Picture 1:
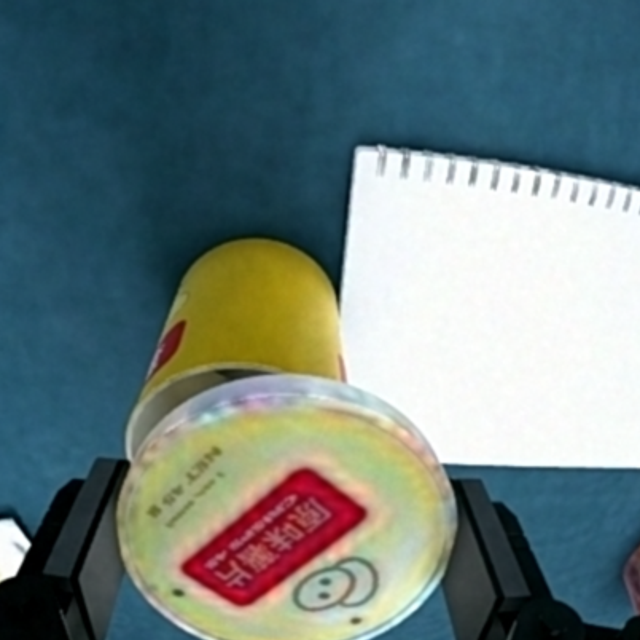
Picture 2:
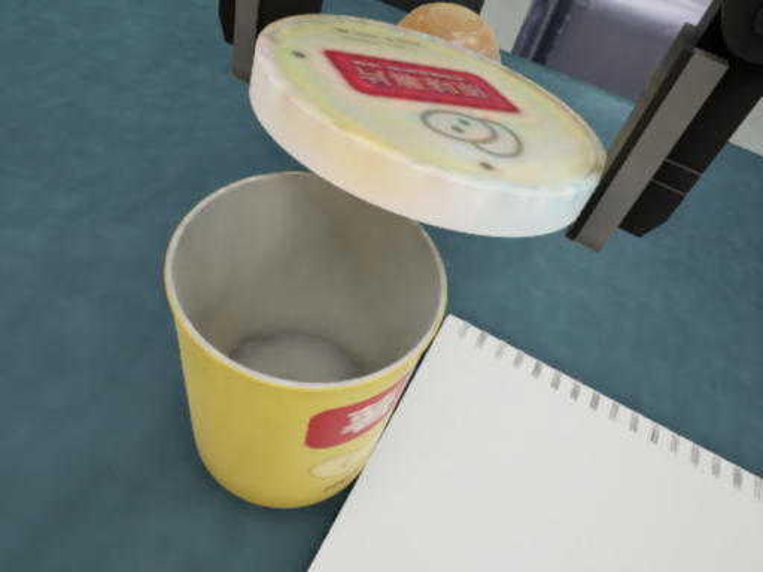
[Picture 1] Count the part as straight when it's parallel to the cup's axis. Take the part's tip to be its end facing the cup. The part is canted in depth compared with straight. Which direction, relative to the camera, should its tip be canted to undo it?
Toward the camera
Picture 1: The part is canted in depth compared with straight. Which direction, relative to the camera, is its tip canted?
Away from the camera
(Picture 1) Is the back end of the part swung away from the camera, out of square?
No
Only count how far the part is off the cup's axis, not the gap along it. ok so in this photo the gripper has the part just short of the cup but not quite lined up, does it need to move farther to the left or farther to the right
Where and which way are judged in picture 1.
farther to the left
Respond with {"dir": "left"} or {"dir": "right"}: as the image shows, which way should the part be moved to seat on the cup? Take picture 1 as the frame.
{"dir": "left"}
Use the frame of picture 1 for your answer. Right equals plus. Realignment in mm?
-11.7 mm
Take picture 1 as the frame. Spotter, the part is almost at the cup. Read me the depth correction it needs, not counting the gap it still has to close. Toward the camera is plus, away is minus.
-16.9 mm
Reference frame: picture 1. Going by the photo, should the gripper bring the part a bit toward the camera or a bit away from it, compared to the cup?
A bit away from the camera, 16.9 mm.
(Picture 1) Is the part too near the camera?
Yes
